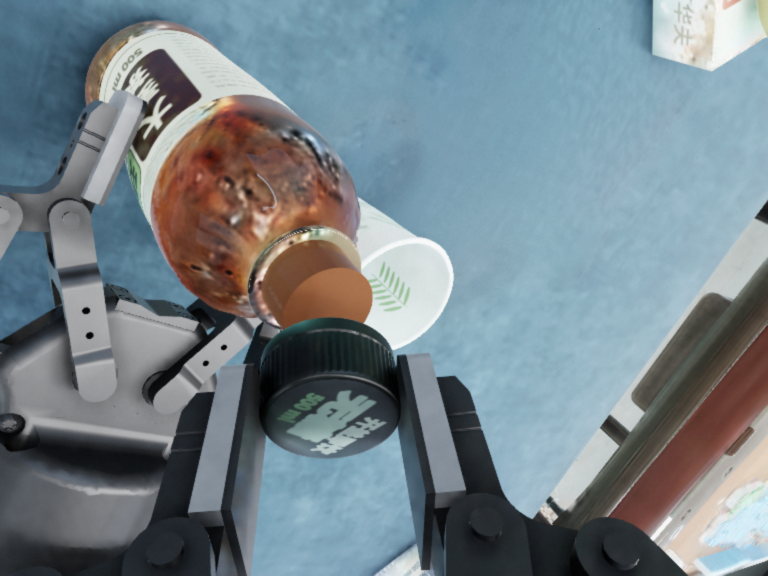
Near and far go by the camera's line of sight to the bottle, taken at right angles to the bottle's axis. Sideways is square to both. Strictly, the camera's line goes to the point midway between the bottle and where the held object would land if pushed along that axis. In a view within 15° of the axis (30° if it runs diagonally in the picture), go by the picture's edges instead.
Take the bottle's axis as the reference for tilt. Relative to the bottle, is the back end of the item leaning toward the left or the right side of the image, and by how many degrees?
Toward the left side, 22 degrees
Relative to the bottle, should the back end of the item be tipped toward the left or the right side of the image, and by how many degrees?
Toward the right side, 22 degrees
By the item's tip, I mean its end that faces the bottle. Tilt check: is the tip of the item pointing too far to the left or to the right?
right
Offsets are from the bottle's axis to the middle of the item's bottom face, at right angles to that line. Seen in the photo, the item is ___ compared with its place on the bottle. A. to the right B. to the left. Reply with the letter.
B
